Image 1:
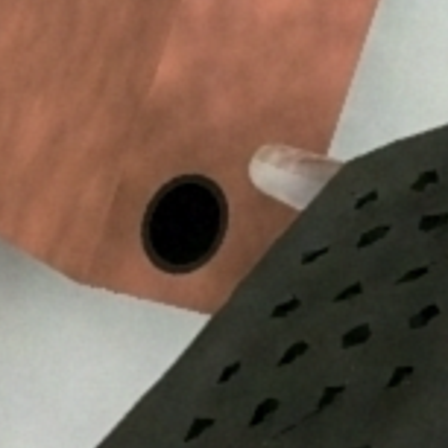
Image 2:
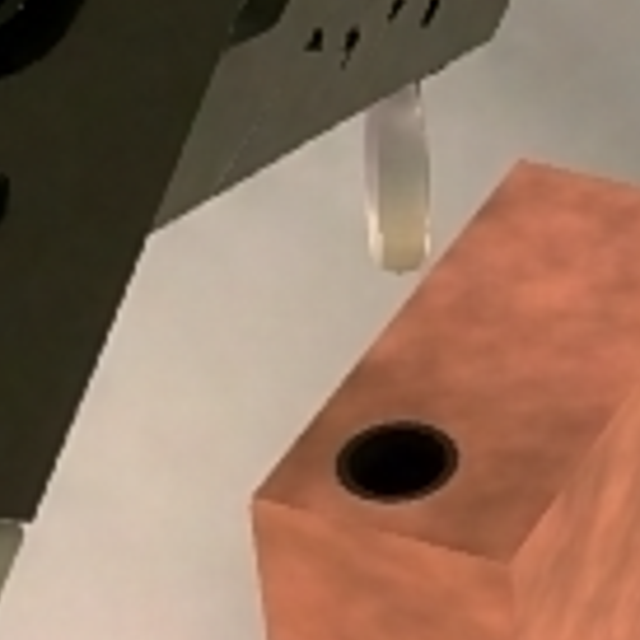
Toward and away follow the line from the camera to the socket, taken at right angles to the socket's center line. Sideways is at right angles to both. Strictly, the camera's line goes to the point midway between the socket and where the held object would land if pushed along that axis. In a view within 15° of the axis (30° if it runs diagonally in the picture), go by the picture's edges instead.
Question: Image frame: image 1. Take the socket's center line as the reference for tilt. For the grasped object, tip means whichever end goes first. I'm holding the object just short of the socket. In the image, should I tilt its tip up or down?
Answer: Up

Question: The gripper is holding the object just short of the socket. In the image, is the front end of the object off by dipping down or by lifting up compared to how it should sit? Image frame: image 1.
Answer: down

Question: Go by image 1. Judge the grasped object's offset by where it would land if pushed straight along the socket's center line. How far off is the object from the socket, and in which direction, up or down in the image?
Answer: 6.1 mm up

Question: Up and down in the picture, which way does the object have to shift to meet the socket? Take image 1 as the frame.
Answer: Down

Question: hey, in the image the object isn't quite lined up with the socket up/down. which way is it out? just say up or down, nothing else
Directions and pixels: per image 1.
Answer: up

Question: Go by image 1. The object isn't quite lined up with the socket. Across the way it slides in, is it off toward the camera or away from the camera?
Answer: toward

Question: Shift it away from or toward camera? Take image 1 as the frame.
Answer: Away
